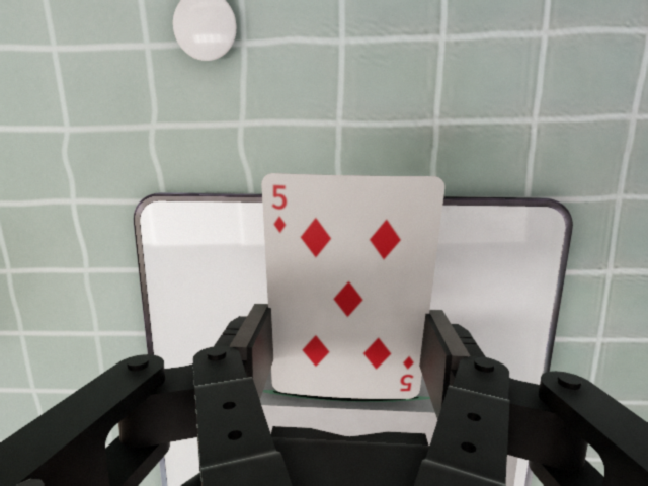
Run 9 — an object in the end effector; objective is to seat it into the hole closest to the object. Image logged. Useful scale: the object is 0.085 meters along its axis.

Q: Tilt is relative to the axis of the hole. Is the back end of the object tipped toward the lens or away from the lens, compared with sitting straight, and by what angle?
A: Toward the lens, 9°
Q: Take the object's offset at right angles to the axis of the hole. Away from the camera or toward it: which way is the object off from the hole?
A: toward
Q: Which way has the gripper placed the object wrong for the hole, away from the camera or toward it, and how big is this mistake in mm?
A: Toward the camera, 6.4 mm.
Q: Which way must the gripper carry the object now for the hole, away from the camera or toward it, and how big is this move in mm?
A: Away from the camera, 6.4 mm.
